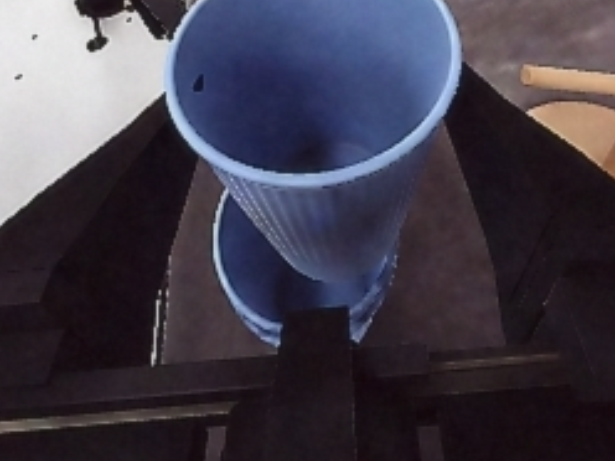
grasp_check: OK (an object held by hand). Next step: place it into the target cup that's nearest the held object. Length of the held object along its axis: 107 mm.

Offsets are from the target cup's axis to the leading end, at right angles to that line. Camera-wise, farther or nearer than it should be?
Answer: Nearer
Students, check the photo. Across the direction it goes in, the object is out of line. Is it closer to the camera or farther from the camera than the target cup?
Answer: Closer
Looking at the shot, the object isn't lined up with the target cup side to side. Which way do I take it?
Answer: Left
